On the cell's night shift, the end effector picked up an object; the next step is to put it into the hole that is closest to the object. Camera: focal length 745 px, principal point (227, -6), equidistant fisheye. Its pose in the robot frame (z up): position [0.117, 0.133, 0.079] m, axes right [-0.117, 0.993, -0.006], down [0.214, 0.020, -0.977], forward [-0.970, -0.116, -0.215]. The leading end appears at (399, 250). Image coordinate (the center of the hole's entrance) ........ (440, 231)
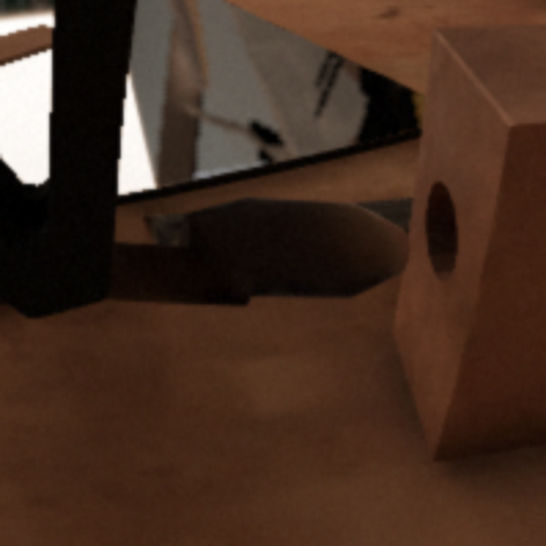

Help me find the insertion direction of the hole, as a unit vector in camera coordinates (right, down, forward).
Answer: [1.00, -0.01, 0.03]
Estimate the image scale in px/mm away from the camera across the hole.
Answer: 1.6
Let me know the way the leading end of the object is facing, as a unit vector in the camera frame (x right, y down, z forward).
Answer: [0.97, 0.12, 0.22]
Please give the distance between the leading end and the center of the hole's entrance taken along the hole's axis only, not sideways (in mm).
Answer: 8.1
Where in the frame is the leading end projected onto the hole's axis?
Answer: (400, 235)
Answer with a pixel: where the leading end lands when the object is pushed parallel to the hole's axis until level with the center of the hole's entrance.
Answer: (439, 247)
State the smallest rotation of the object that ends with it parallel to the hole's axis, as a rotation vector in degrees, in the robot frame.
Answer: [10, 2, -9]
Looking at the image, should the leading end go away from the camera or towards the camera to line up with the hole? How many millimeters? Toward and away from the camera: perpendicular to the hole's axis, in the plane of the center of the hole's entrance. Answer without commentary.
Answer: 1.2 mm towards
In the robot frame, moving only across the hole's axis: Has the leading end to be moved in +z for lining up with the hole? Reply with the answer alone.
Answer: yes
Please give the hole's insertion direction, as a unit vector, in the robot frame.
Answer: [-0.15, 0.99, 0.00]
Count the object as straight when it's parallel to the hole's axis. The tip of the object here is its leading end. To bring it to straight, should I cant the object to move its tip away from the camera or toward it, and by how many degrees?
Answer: Tip toward the camera, 13°
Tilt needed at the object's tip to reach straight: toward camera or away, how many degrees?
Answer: Toward, 13°
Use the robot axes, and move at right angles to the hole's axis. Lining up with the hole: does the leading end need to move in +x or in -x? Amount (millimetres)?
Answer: 0.6 mm -x
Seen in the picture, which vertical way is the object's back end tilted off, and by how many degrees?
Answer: Up, 4°
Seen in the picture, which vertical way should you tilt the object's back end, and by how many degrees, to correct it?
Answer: Down, 4°
